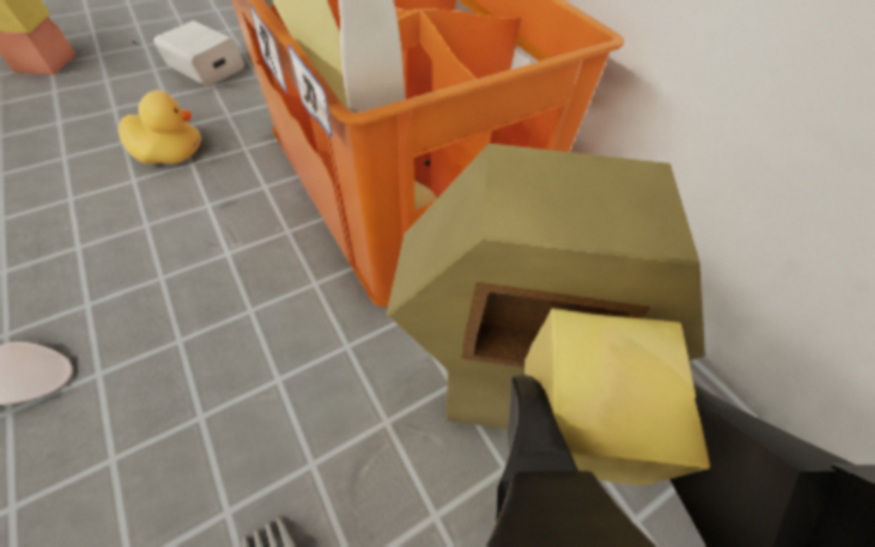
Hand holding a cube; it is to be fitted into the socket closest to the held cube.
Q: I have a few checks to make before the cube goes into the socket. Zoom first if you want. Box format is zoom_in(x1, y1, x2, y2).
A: zoom_in(365, 37, 875, 547)
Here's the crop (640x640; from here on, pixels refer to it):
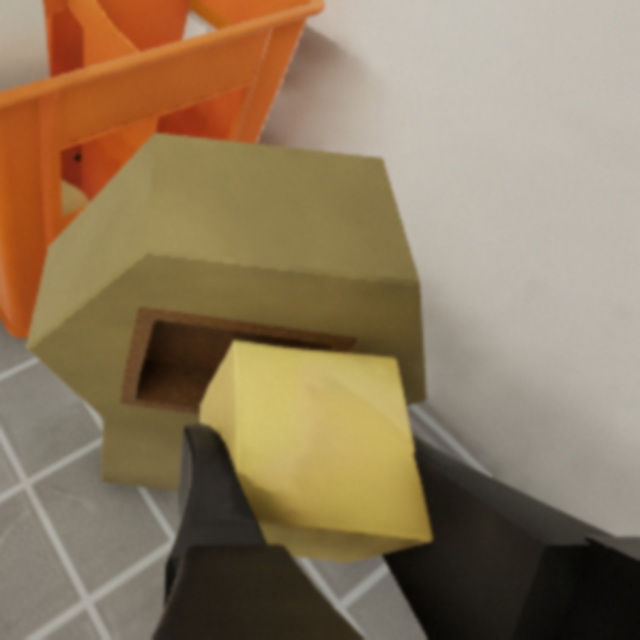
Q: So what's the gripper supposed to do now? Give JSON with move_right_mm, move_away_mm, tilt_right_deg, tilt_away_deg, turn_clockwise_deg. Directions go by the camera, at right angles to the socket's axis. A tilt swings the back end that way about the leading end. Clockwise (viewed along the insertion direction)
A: {"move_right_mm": -14.5, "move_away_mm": 1.1, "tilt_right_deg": 0, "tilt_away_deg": -4, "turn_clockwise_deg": 0}
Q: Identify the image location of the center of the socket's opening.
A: (223, 375)
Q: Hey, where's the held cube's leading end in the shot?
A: (287, 381)
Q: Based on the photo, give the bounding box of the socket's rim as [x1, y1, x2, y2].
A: [133, 319, 339, 418]
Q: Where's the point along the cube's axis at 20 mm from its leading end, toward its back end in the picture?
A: (296, 468)
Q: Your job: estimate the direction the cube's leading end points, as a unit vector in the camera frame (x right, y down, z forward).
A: [0.10, -0.84, 0.53]
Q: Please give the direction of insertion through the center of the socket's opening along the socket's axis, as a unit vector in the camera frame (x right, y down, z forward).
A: [0.12, -0.81, 0.58]
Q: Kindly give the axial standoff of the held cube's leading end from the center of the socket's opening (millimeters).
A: 2.4
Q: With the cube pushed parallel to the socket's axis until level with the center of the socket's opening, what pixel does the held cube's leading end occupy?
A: (286, 372)
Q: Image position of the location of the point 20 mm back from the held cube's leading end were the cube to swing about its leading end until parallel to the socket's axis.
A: (295, 466)
